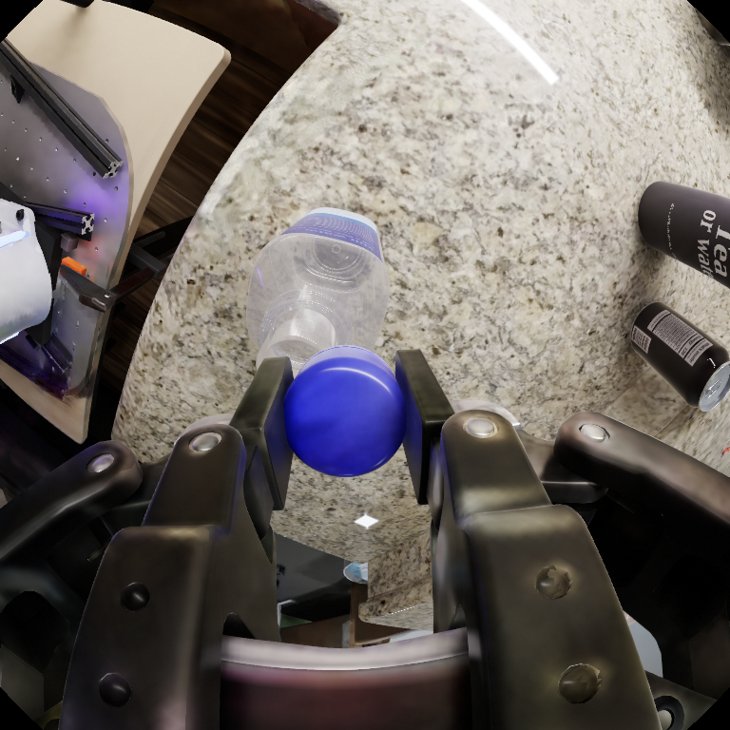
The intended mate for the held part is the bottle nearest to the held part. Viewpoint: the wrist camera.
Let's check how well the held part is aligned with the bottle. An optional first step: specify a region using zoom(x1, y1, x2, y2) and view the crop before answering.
zoom(160, 240, 490, 570)
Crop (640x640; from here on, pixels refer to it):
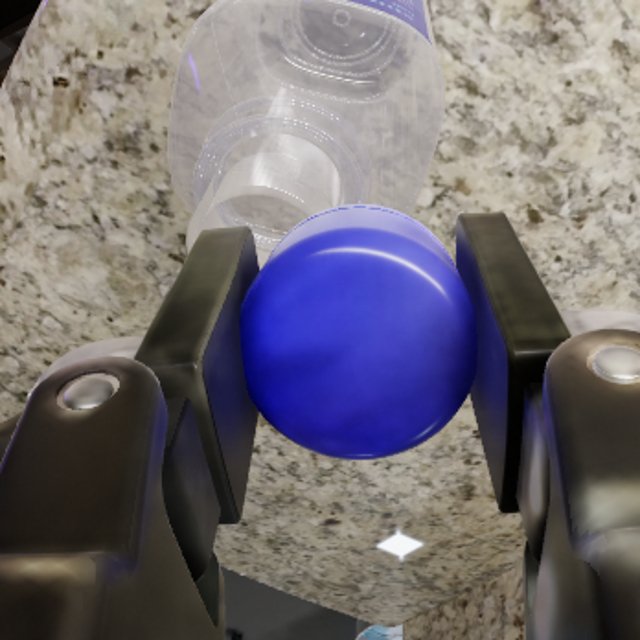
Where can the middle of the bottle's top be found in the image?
(259, 252)
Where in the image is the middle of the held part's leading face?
(360, 304)
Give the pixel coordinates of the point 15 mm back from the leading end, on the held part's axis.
(358, 336)
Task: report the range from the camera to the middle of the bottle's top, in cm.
10.8 cm
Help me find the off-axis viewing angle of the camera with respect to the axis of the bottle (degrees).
35°
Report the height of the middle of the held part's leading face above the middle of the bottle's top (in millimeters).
10 mm
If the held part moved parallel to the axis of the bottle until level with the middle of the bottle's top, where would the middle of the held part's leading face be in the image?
(363, 265)
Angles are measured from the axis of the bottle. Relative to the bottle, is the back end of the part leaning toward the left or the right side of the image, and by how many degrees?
Toward the left side, 3 degrees
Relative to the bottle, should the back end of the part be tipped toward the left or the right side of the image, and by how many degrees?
Toward the right side, 3 degrees
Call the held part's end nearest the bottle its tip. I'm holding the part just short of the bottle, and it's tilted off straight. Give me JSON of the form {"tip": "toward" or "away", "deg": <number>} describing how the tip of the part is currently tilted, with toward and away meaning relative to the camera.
{"tip": "away", "deg": 22}
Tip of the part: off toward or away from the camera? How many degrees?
Away, 22°
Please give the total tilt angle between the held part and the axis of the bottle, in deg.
23°
